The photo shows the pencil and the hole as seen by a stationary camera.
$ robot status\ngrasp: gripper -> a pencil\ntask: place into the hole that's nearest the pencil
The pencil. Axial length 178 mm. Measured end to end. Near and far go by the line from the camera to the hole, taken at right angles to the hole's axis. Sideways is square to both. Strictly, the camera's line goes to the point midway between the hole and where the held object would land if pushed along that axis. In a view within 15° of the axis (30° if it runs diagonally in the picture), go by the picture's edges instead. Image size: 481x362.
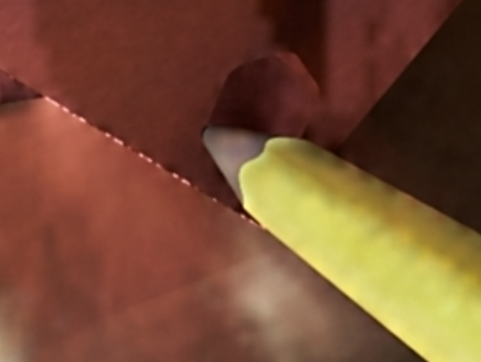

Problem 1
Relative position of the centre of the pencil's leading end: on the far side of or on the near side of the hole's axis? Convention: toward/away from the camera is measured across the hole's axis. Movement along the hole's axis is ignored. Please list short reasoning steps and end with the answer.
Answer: Leading end at (208, 132), hole at (264, 111)
Gap along the axis ≈ 1.0 mm
Pushed straight in, it lands at (204, 128)
Its miss has a component of 31.6 px to the near side
Scale that way ≈ 8.33 px/mm
Offset = 31.6 / 8.33 = 3.8 mm
Answer: Near side
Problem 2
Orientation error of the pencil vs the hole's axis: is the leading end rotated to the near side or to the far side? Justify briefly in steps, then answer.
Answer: Leading end at (208, 132)
30 mm back along its center line: (376, 247)
If it were straight, that would be at (370, 308)
The difference has a component of 37.6 px to the near side
At about 10.02 px/mm, that's 37.6 / 10.02 = 3.8 mm
Its rear end leans asin(3.8 / 30) = 7° that way, so its leading end points to the far side
Answer: Far side
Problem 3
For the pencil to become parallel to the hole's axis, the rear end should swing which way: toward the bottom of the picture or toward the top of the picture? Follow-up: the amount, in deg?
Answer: Down, 6°
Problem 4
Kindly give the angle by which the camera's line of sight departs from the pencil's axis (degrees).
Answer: 26°
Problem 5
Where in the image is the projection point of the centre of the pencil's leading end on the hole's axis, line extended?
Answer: (268, 115)
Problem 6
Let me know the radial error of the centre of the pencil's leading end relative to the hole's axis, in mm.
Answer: 6.4 mm
